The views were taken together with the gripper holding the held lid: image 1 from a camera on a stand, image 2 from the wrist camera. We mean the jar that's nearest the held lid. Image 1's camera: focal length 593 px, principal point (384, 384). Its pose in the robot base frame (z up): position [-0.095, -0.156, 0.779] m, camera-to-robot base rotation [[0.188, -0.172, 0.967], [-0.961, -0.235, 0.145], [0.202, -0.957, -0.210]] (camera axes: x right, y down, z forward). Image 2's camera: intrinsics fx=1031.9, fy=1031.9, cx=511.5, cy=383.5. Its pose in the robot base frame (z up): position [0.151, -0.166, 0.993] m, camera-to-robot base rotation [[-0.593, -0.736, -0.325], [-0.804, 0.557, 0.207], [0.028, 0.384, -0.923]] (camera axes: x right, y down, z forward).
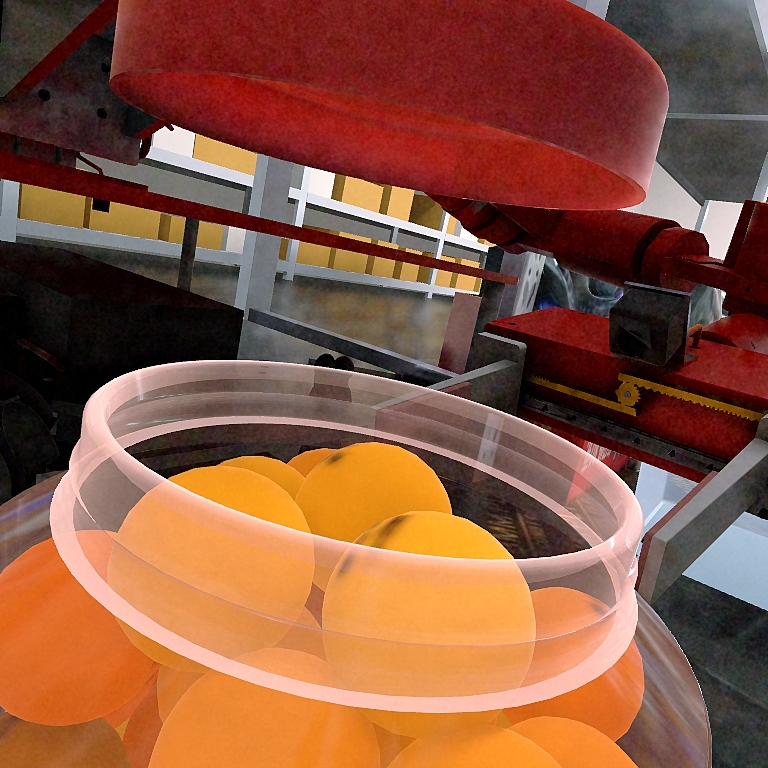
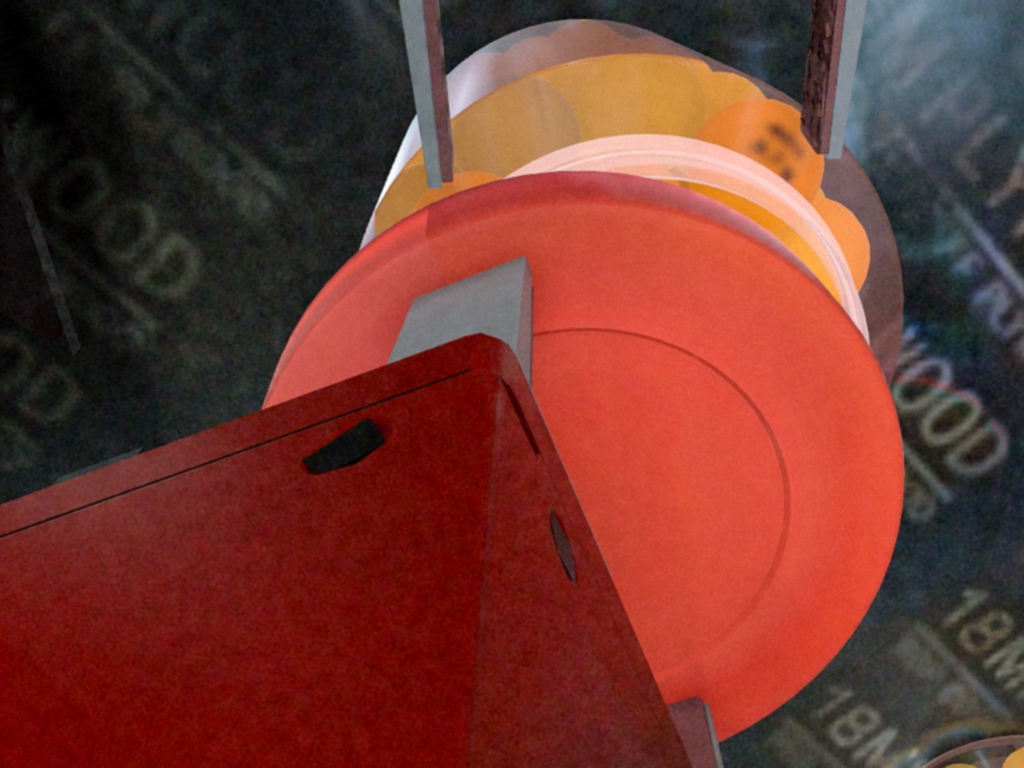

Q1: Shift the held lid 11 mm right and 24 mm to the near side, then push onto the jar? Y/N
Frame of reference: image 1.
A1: Yes. It's already straight, so go ahead.
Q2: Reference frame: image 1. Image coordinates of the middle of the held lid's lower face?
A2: (383, 158)
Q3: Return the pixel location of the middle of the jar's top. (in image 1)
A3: (372, 427)
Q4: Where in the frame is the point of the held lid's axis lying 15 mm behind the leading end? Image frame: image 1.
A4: (394, 95)
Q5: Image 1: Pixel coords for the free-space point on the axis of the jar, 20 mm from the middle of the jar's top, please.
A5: (390, 345)
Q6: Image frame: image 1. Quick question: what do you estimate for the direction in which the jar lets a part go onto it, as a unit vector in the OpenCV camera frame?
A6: [-0.20, 0.96, 0.21]
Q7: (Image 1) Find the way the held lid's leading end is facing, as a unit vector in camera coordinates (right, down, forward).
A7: [-0.19, 0.96, 0.22]
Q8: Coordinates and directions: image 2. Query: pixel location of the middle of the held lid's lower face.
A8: (568, 474)
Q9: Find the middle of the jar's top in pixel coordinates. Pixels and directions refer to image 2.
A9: (643, 393)
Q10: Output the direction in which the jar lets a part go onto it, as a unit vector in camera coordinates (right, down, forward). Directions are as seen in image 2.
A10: [-0.03, -0.38, 0.92]
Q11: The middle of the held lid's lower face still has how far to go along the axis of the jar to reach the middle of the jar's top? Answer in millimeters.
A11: 63 mm
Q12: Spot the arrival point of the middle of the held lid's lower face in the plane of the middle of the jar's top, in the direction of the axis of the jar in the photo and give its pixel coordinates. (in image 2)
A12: (550, 364)
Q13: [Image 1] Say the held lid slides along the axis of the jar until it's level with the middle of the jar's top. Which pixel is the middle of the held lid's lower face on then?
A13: (337, 394)
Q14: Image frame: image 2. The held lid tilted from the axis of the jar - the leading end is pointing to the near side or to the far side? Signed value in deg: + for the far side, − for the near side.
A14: -1
